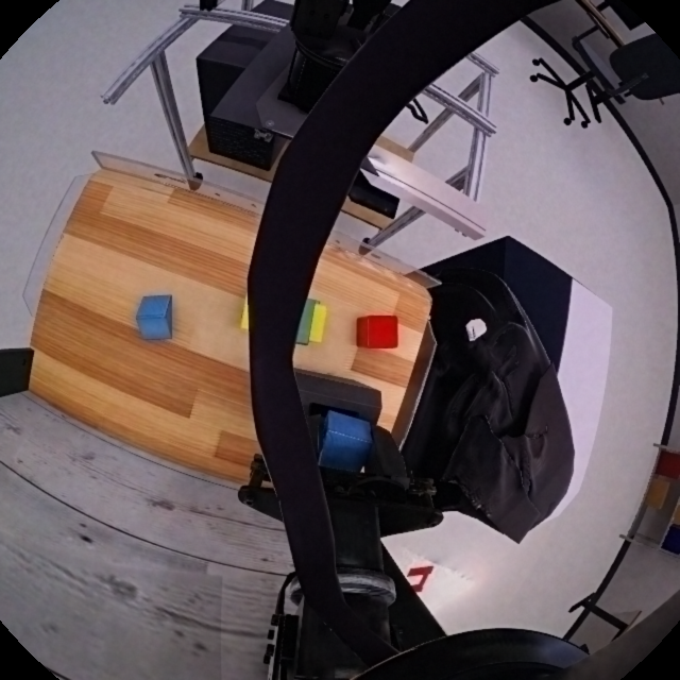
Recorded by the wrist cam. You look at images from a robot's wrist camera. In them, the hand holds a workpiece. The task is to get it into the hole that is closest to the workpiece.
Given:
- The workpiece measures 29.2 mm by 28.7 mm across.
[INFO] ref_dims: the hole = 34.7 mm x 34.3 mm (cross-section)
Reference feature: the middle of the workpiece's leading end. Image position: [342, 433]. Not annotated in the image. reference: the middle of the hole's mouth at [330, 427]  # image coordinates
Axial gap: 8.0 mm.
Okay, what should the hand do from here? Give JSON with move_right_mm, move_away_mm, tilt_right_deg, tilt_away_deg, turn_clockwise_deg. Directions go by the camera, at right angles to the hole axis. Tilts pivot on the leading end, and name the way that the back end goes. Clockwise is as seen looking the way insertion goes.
{"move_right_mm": -9.1, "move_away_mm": 2.1, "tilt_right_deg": -4, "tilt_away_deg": 9, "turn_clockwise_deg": -8}

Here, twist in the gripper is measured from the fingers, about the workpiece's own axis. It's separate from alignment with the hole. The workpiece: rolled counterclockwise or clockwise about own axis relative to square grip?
clockwise
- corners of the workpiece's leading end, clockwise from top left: [328, 409], [369, 421], [354, 455], [315, 444]
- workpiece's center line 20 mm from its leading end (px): [343, 447]
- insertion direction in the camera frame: [0.09, -0.30, 0.95]
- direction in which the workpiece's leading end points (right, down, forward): [-0.01, -0.16, 0.99]
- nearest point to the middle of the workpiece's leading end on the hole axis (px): [328, 433]
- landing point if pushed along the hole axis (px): [343, 427]
